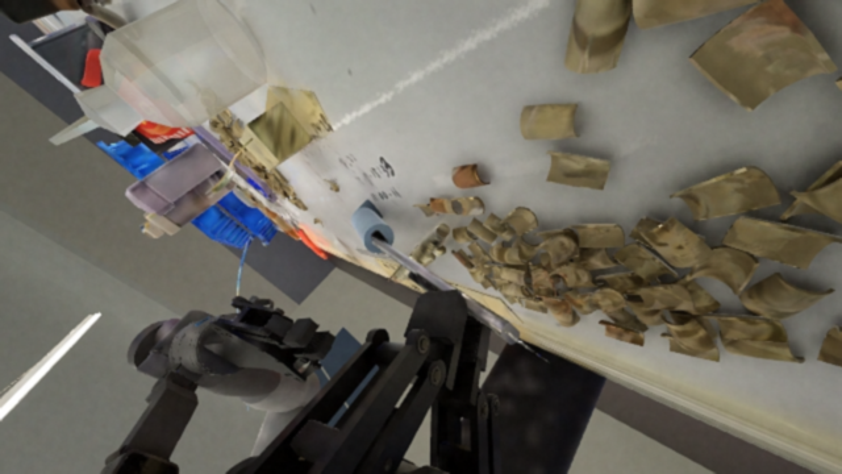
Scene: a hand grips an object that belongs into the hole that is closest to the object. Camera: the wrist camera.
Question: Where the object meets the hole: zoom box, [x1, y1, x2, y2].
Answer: [310, 170, 450, 310]
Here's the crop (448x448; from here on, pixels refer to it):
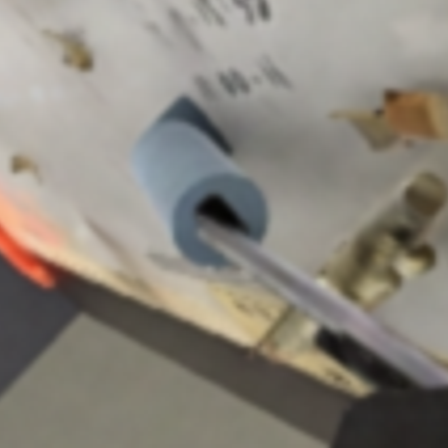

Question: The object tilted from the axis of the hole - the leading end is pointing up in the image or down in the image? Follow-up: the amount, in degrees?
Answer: 2° down

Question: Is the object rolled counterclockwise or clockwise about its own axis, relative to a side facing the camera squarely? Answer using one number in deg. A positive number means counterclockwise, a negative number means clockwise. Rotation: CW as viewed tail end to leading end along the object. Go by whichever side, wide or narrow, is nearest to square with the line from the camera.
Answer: -5

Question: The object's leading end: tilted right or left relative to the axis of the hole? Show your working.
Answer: Leading end at (217, 235)
50 mm back along its center line: (342, 321)
If it were straight, that would be at (298, 343)
The difference has a component of 46.7 px right
At about 6.33 px/mm, that's 46.7 / 6.33 = 7.4 mm
Its tail end leans asin(7.4 / 50) = 9° that way, so its leading end points left
Answer: left

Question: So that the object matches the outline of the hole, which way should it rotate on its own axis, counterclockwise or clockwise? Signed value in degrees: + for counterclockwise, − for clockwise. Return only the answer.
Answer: -8

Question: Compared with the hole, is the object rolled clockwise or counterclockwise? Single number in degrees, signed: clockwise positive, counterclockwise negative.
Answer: -8
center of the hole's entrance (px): (221, 222)
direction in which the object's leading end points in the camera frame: [-0.51, -0.24, 0.83]
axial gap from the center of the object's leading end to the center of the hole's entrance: 3.2 mm
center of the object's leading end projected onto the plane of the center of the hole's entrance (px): (214, 230)
